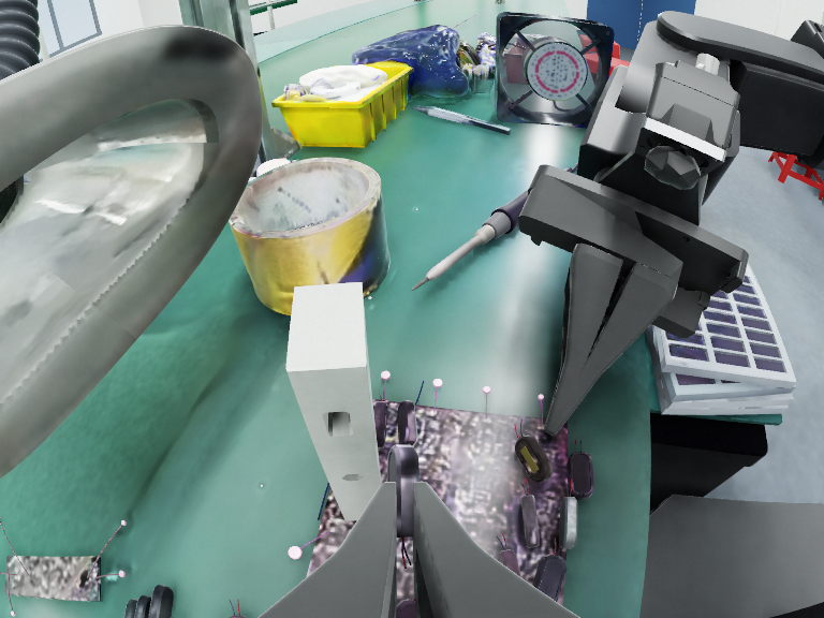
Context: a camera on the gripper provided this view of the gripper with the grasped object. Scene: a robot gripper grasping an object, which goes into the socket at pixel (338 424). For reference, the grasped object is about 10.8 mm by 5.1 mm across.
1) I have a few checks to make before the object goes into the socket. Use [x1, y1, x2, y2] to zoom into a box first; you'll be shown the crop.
[280, 388, 510, 618]
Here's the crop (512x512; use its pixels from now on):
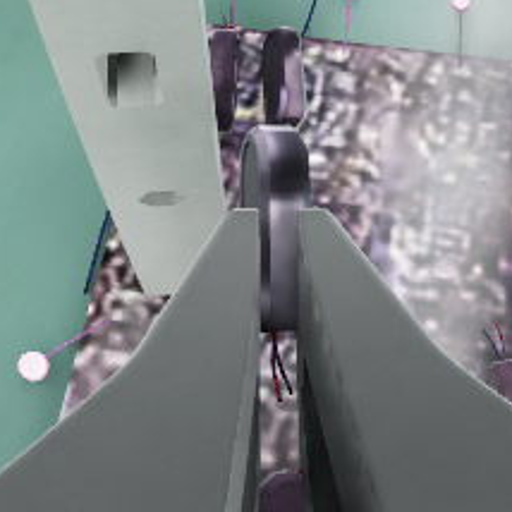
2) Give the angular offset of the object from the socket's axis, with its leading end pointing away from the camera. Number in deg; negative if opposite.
-24
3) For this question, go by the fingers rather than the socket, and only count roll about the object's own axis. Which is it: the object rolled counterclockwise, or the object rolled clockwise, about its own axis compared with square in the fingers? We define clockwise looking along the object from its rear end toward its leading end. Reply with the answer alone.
Clockwise
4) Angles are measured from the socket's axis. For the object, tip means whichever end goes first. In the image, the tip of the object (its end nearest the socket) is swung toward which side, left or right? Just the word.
right
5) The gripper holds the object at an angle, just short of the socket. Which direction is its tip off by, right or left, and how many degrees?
Right, 5 degrees
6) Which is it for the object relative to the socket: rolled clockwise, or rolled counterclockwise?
Clockwise
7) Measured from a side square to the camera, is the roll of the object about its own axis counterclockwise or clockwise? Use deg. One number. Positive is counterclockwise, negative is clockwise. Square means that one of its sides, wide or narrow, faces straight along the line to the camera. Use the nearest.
-14
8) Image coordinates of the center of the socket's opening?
(130, 81)
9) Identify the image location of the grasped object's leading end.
(273, 126)
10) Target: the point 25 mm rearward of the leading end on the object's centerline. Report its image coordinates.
(274, 363)
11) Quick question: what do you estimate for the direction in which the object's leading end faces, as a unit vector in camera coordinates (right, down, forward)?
[-0.01, -0.93, 0.36]
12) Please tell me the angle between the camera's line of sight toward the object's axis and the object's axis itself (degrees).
87°
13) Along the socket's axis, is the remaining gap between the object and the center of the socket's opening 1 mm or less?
No
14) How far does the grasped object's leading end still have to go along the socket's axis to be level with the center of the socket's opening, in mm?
6.8 mm
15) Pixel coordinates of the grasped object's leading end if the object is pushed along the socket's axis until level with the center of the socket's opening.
(266, 70)
